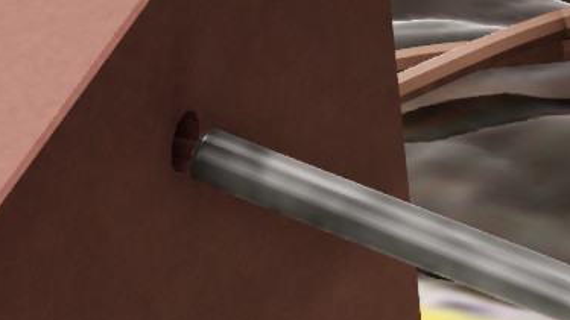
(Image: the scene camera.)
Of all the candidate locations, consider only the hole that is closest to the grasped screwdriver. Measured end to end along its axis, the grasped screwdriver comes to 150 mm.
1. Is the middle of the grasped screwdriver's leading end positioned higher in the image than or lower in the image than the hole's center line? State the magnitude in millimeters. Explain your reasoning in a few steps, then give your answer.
Leading end at (198, 152), hole at (185, 142)
Gap along the axis ≈ 1.3 mm
Pushed straight in, it lands at (186, 149)
Its miss has a component of 6.8 px down in the image
Scale that way ≈ 10.8 px/mm
Offset = 6.8 / 10.8 = 0.6 mm
Answer: 0.6 mm lower
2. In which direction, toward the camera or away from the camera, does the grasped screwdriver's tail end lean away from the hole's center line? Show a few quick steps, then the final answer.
If it were straight, the grasped screwdriver would be seen about 67° from end-on
It's seen about 74° from end-on
Its tail end leans 74 - 67 = 7° away from the camera, so its leading end points toward the camera
Answer: Away
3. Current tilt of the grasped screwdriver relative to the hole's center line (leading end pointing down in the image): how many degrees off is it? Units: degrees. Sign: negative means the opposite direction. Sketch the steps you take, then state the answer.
Leading end at (198, 152)
30 mm back along its center line: (495, 267)
If it were straight, that would be at (500, 214)
The difference has a component of 52.5 px down in the image
At about 11.06 px/mm, that's 52.5 / 11.06 = 4.7 mm
Its tail end leans asin(4.7 / 30) = 9° that way, so its leading end points up in the image
Answer: -9
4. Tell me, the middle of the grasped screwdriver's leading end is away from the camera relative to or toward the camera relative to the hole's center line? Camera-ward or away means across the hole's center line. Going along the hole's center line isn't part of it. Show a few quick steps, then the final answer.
Leading end at (198, 152), hole at (185, 142)
Gap along the axis ≈ 1.3 mm
Pushed straight in, it lands at (186, 149)
Its miss has a component of 2.6 px away from the camera
Scale that way ≈ 4.2 px/mm
Offset = 2.6 / 4.2 = 0.6 mm
Answer: Away
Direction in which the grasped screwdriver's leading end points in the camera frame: [-0.89, -0.36, 0.27]
